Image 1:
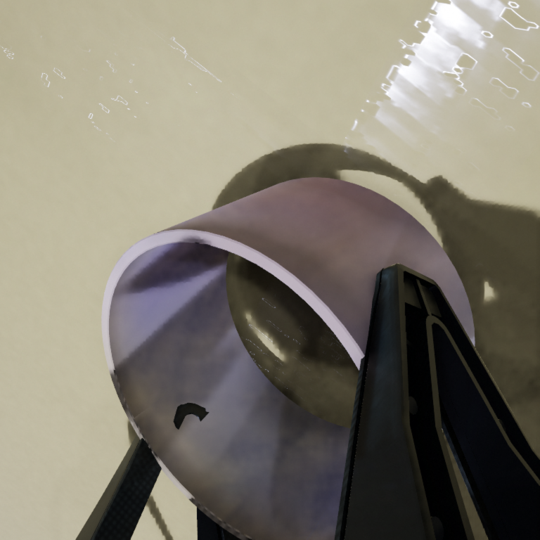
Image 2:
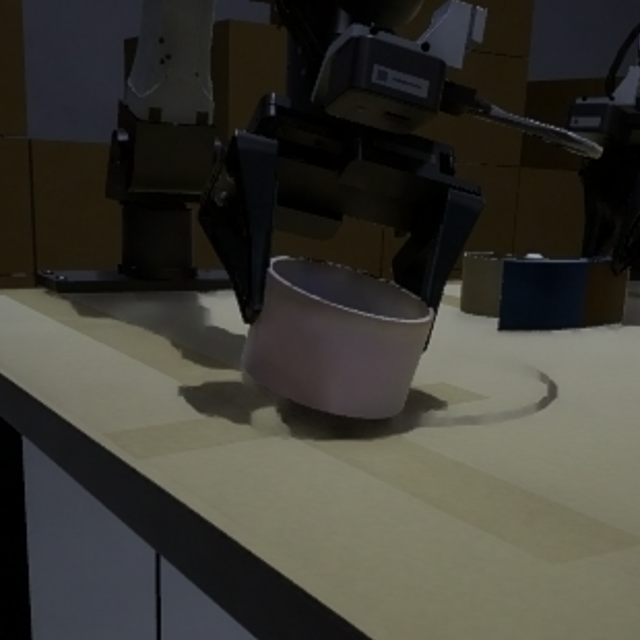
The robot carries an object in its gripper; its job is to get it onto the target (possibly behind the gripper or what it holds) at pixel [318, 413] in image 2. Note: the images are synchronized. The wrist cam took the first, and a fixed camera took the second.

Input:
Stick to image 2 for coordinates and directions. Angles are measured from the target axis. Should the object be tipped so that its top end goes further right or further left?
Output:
left

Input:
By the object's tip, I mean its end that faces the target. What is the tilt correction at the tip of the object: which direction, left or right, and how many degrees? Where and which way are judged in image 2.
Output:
Right, 14°

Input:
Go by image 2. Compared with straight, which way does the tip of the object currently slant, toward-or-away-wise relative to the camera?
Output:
Away from the camera

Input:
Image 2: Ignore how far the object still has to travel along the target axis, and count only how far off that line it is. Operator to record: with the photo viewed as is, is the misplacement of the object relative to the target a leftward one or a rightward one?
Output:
Rightward

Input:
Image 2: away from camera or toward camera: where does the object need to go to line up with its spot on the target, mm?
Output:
toward camera, 0.9 mm

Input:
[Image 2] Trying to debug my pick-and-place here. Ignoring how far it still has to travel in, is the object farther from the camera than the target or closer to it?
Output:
Farther

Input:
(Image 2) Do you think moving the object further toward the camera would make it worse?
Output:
No
